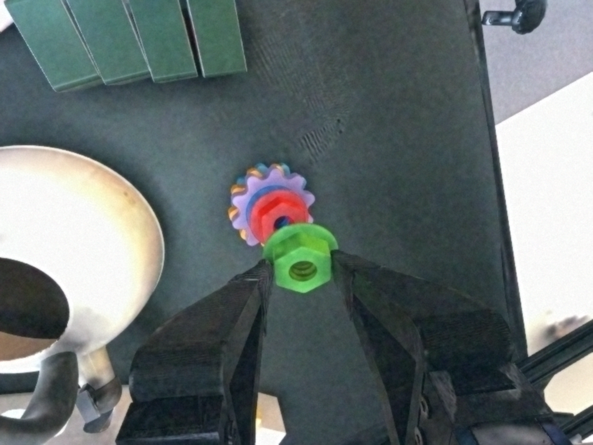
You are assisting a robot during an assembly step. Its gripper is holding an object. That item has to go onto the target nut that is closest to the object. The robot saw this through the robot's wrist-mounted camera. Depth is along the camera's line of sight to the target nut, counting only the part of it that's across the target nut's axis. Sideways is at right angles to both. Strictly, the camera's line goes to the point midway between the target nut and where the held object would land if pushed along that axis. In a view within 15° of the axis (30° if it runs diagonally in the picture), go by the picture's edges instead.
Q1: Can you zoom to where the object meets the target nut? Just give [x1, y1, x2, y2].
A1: [240, 180, 380, 320]
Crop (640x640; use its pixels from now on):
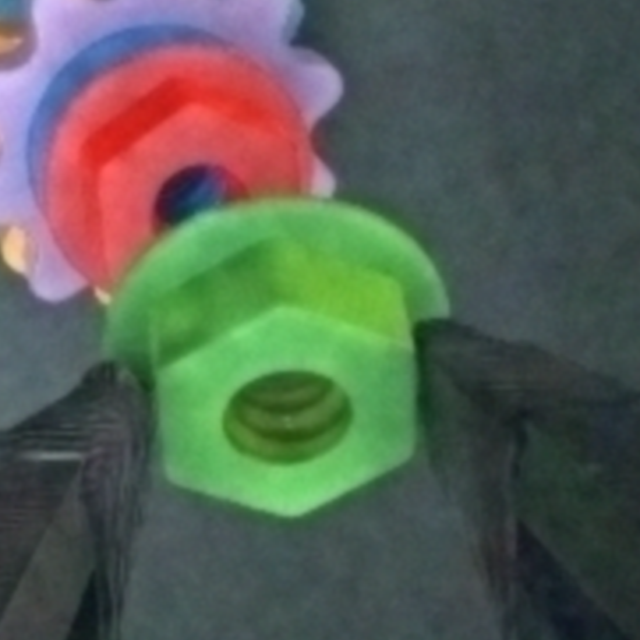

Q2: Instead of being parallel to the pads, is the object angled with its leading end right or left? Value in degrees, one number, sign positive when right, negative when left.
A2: -1

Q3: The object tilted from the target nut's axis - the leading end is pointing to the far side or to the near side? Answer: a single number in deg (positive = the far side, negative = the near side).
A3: -8

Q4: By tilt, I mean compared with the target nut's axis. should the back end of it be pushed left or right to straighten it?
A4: right

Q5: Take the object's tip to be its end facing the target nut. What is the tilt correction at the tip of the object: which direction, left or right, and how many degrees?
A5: Left, 16°
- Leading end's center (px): (275, 328)
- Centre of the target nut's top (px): (202, 214)
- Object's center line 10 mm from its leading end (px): (284, 397)
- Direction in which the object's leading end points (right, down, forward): [-0.08, -0.59, 0.81]
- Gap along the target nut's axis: 0.030 m
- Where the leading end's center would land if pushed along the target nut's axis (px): (205, 215)
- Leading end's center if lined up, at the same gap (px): (271, 327)
